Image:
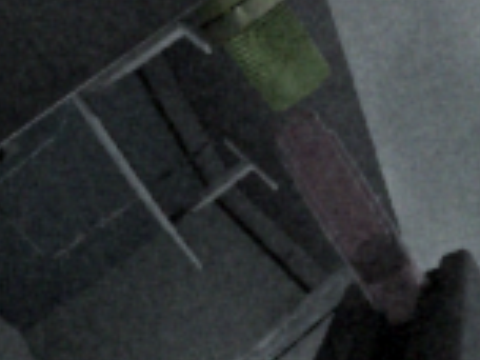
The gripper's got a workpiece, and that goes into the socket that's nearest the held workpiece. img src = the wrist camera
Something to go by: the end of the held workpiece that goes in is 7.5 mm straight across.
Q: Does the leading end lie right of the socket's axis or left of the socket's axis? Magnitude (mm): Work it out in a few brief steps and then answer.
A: Leading end at (293, 122), socket at (302, 90)
Gap along the axis ≈ 2.6 mm
Pushed straight in, it lands at (280, 105)
Its miss has a component of 26.7 px left
Scale that way ≈ 8.57 px/mm
Offset = 26.7 / 8.57 = 3.1 mm
Answer: Left, 3.1 mm
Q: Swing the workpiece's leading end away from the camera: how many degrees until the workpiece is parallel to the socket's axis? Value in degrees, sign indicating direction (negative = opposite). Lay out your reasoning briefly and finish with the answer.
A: Leading end at (293, 122)
20 mm back along its center line: (373, 250)
If it were straight, that would be at (386, 245)
The difference has a component of 3.3 px farther from the camera
At about 3.34 px/mm, that's 3.3 / 3.34 = 1.0 mm
Its back end leans asin(1.0 / 20) = 3° that way, so its leading end points closer to the camera
Answer: 3
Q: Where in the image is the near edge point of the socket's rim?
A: (306, 94)
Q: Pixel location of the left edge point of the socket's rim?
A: (277, 108)
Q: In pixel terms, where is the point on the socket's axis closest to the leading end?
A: (315, 107)
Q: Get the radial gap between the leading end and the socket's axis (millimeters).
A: 3.1 mm
